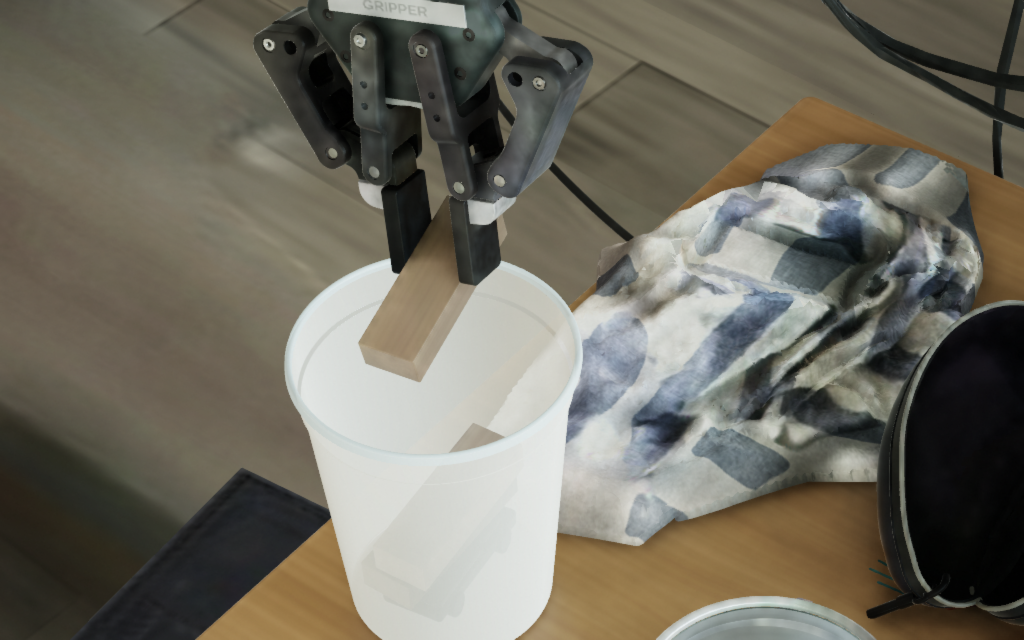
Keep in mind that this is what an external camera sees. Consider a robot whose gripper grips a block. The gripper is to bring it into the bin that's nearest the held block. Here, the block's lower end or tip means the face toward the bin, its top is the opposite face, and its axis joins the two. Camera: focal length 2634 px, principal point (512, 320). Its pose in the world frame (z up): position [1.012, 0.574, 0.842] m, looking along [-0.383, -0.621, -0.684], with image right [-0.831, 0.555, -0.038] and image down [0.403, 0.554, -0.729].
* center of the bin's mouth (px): (433, 351)
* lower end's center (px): (437, 298)
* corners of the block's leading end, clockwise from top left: (453, 216), (508, 233), (420, 383), (364, 364)
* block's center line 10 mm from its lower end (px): (432, 283)
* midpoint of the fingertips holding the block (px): (446, 268)
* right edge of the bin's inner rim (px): (575, 339)
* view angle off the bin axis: 46°
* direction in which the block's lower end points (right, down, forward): [0.15, 0.56, 0.82]
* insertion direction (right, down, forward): [0.04, 0.73, 0.68]
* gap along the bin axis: 12.4 mm
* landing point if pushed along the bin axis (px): (439, 321)
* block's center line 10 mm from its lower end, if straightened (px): (435, 279)
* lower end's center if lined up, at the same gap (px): (431, 327)

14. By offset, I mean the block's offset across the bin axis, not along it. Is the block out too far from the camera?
Yes

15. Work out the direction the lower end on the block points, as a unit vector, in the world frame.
[-0.21, -0.11, -0.97]

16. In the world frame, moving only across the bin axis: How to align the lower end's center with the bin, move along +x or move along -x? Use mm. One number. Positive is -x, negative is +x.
-10.9

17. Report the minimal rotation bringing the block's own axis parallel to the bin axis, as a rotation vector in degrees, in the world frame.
[7, -12, 0]

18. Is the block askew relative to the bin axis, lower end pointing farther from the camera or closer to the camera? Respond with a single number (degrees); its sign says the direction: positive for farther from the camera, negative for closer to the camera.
12

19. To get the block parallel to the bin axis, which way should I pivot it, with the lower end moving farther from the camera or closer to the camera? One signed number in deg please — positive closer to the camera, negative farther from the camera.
12

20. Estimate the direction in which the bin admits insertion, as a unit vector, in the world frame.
[0.00, 0.00, -1.00]
